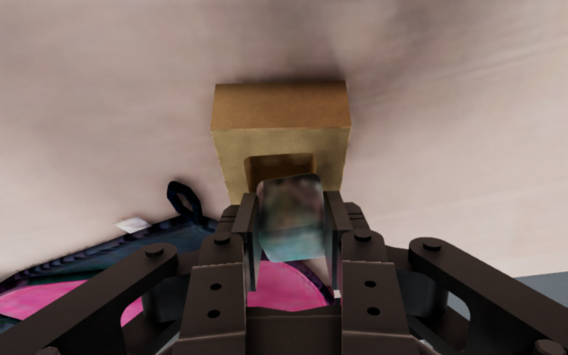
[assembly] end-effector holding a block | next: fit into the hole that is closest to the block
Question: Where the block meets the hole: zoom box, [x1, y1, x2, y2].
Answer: [210, 140, 360, 290]
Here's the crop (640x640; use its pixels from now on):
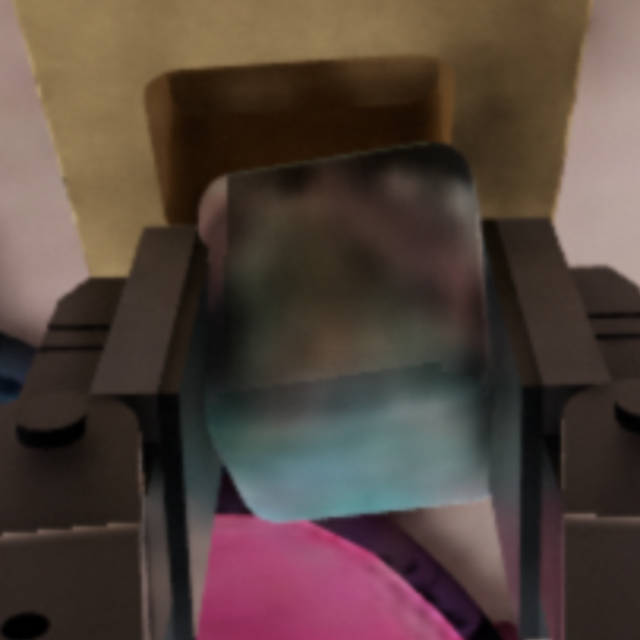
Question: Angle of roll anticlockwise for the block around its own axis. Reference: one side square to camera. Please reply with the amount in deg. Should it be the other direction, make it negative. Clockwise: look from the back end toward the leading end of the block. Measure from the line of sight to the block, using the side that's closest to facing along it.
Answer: 9
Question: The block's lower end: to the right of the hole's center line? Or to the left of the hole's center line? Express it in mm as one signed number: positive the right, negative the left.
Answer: 5
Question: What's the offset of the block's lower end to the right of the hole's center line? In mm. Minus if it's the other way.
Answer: 5
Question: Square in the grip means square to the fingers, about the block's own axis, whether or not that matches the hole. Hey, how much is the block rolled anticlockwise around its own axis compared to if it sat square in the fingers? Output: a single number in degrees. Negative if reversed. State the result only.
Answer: 9
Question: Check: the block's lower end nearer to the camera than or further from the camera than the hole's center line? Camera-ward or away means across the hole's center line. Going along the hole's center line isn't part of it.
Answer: further
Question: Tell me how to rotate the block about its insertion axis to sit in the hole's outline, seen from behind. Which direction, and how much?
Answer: Clockwise, 9 degrees
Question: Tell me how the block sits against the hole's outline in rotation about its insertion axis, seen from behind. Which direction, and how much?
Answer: Counterclockwise, 9 degrees
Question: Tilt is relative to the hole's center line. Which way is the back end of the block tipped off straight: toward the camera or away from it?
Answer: The back end is tipped toward the camera.
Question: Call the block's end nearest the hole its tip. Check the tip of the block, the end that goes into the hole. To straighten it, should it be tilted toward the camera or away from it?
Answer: Toward the camera
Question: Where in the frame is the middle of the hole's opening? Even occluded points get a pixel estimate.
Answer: (301,153)
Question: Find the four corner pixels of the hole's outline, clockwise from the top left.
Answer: (134,61), (457,53), (444,231), (168,237)
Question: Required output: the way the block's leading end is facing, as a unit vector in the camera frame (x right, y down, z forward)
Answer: [-0.01, -0.80, 0.60]
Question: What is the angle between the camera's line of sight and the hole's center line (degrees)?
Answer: 56°
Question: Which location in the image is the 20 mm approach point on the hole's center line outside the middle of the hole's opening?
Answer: (303,343)
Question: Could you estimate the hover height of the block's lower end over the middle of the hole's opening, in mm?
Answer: 3 mm
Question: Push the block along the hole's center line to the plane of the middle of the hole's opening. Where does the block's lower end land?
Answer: (349,197)
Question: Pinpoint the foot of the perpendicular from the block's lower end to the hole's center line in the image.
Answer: (301,178)
